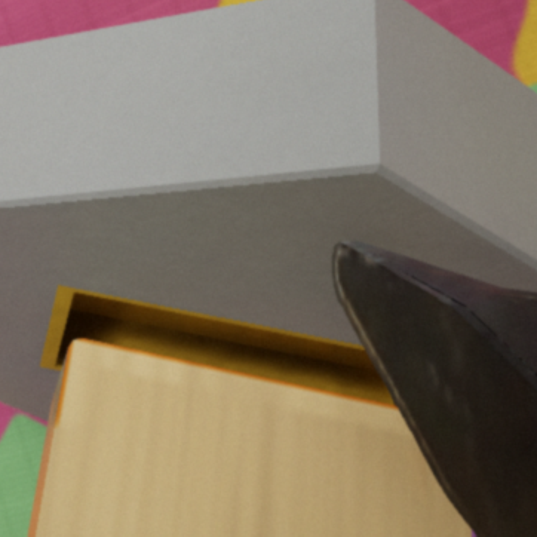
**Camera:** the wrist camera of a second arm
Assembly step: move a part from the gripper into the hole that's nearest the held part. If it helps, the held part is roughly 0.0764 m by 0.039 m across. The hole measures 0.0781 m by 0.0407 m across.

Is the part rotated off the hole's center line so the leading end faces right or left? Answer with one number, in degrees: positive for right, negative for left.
+1
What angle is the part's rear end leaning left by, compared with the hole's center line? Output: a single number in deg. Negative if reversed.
+1
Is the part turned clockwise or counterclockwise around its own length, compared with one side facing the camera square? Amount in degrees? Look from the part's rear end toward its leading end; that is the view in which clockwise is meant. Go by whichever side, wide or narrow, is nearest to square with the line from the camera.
Clockwise, 12 degrees
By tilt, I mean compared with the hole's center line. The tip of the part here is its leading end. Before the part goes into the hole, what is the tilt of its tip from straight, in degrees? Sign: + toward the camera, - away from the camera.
+3°
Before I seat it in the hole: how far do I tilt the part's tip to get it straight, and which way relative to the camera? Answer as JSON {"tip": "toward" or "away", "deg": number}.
{"tip": "away", "deg": 3}
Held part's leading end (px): (241, 405)
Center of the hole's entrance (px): (243, 369)
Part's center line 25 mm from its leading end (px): (231, 530)
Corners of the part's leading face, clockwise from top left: (72, 335), (466, 420), (390, 466), (55, 392)
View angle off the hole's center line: 67 degrees
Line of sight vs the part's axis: 72 degrees
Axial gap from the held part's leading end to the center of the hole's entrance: 8.3 mm
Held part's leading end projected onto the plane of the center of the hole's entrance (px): (243, 367)
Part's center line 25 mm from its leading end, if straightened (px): (234, 528)
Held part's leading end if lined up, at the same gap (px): (241, 406)
